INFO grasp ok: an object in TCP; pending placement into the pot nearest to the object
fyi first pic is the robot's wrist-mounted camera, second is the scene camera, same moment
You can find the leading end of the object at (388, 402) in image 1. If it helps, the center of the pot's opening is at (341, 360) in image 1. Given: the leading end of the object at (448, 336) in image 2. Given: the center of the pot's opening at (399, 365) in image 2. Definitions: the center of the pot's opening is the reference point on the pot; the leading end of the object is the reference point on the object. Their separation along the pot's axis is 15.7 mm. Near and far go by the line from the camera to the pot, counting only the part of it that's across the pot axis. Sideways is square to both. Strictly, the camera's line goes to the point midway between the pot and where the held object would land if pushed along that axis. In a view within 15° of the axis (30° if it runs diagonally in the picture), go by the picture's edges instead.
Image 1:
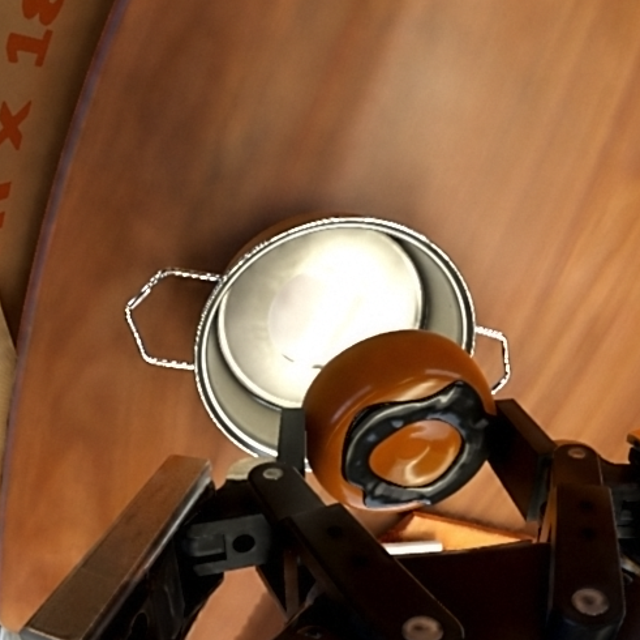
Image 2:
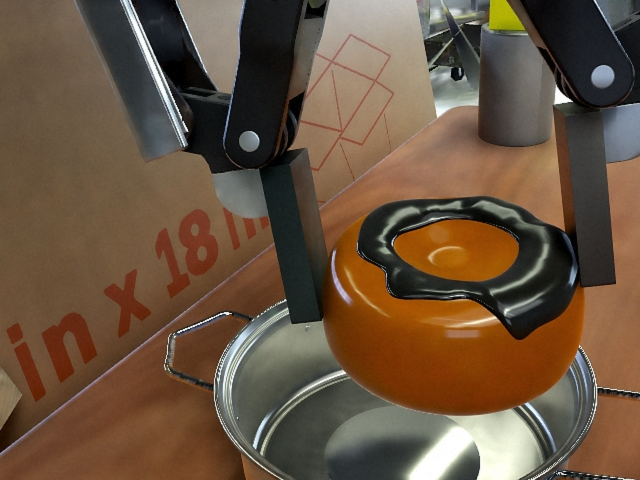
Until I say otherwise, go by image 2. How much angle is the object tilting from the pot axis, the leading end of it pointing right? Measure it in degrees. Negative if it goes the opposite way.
-1
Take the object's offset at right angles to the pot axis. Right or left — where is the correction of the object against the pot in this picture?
Left
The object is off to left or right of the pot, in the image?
Right
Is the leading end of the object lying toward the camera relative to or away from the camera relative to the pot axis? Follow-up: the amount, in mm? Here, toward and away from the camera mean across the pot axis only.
Toward, 9 mm
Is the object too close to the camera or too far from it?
Too close
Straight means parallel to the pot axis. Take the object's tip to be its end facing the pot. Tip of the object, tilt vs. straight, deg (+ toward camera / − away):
-4°
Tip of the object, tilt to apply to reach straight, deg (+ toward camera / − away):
4°
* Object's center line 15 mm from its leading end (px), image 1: (402, 432)
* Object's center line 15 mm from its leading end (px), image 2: (450, 285)
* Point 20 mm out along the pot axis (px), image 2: (399, 301)
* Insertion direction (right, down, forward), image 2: [0.06, 0.89, 0.45]
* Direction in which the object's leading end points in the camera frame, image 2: [0.06, 0.85, 0.52]
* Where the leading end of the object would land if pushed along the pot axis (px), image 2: (447, 387)
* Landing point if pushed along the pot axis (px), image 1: (375, 378)
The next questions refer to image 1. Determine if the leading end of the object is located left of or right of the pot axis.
Right
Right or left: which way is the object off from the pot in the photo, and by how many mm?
Right, 8 mm
